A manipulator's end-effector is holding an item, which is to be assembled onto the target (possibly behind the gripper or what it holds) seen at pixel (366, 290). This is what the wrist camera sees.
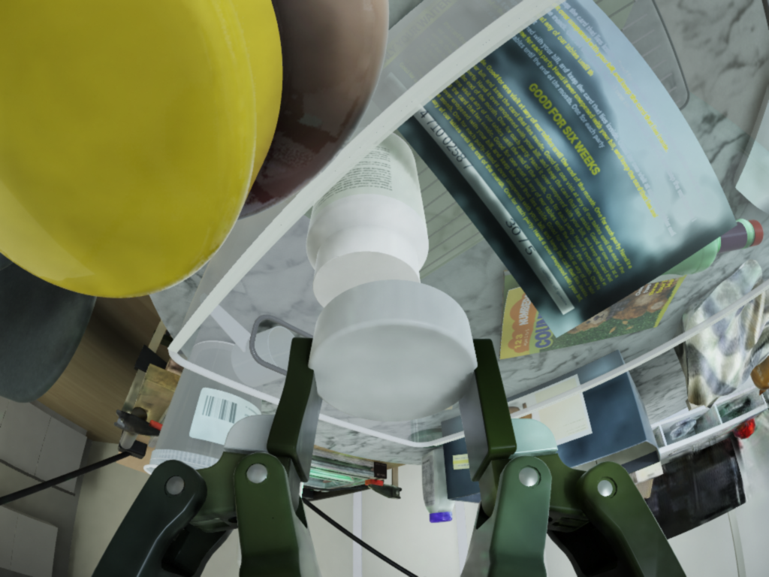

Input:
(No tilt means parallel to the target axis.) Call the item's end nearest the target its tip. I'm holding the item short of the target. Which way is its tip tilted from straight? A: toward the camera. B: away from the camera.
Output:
B
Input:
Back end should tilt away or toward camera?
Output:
away
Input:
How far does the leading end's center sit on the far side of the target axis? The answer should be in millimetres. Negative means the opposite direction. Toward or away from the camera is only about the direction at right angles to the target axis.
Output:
-12.2
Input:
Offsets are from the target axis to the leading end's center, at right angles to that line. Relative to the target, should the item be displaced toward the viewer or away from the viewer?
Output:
Away from the viewer
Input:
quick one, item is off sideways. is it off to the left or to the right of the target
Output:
to the right
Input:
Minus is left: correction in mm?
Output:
-8.5 mm
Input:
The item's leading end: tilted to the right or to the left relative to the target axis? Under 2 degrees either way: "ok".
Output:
ok
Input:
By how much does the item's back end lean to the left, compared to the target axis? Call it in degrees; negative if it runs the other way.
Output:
1
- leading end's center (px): [392, 339]
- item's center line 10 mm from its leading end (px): [392, 365]
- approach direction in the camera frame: [-0.02, -0.76, 0.65]
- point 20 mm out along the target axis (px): [365, 334]
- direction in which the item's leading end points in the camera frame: [0.01, -0.64, 0.77]
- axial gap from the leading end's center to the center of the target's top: 30.0 mm
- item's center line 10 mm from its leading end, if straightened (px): [393, 368]
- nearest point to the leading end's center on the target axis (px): [365, 360]
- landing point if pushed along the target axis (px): [389, 268]
